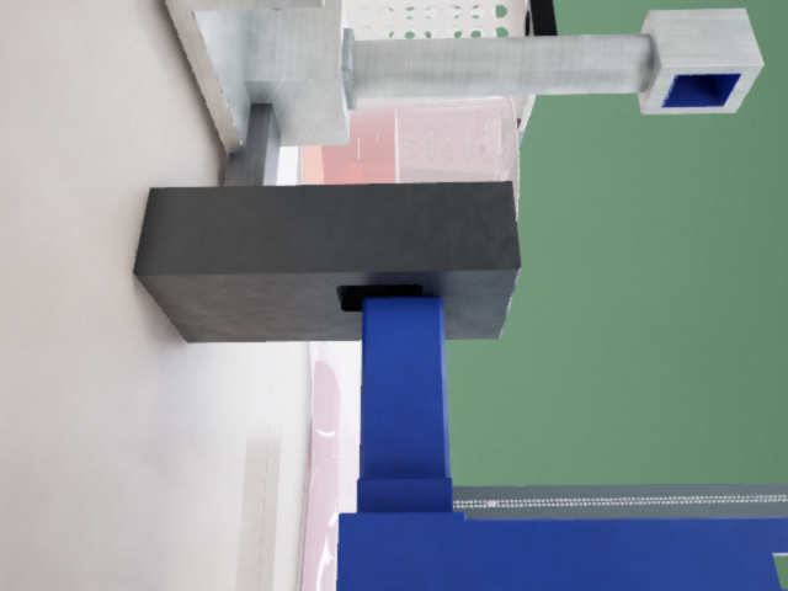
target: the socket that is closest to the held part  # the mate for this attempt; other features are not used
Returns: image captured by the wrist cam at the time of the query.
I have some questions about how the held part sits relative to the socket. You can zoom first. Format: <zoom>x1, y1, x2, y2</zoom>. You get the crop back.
<zoom>230, 181, 640, 591</zoom>
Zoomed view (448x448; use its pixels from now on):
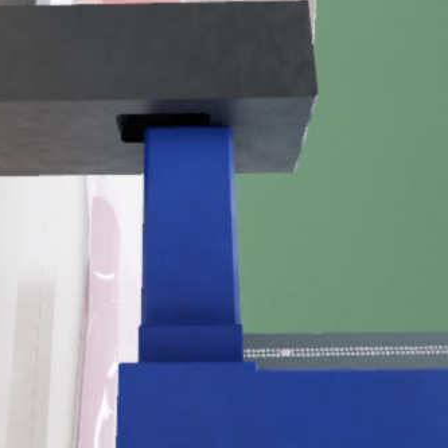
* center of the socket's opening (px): [164, 128]
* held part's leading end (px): [188, 136]
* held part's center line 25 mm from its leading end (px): [190, 251]
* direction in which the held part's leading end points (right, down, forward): [0.00, -0.89, 0.46]
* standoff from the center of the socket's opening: 1.2 mm
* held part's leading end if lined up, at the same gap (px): [164, 133]
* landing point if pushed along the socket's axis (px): [188, 131]
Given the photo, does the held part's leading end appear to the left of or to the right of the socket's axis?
right
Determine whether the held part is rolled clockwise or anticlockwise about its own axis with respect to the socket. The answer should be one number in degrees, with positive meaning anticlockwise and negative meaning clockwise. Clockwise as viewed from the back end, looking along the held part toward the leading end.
0
